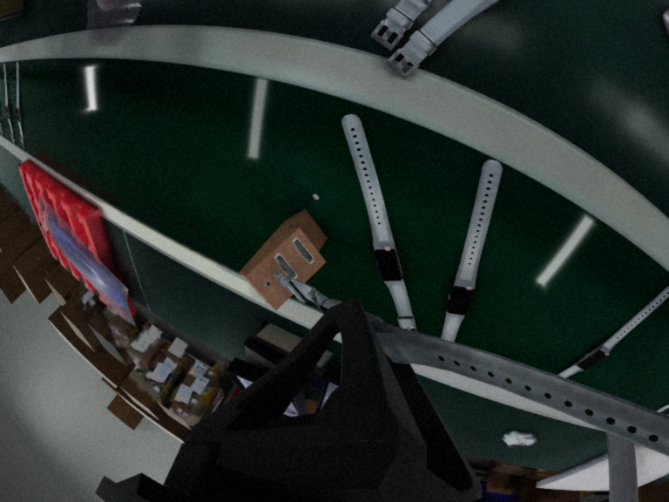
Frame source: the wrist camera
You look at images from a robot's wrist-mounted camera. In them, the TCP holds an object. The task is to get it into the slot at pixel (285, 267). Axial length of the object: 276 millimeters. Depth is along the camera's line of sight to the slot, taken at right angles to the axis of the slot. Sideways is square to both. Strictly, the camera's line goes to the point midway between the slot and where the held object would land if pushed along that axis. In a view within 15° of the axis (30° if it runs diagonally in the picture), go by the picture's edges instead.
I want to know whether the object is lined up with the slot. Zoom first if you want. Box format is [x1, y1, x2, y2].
[230, 220, 330, 320]
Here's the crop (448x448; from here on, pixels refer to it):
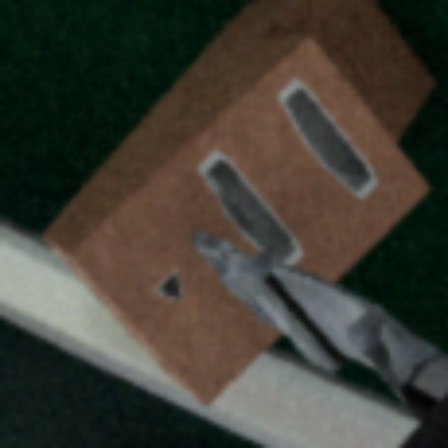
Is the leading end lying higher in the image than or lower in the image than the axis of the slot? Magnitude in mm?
lower, 12.3 mm
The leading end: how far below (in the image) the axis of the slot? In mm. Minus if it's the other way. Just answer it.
+12.3
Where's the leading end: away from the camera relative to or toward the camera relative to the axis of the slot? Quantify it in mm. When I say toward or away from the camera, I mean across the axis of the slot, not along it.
toward, 6.0 mm
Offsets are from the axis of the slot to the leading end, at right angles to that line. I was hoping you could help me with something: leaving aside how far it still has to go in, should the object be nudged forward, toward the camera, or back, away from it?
back
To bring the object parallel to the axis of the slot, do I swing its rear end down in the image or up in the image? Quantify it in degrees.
up, 1 degree
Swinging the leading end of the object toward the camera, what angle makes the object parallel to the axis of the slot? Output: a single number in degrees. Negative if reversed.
-1
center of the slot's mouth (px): (249, 213)
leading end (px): (228, 276)
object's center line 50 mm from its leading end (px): (335, 332)
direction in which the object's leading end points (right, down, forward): [-0.46, -0.07, 0.88]
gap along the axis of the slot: 18.9 mm
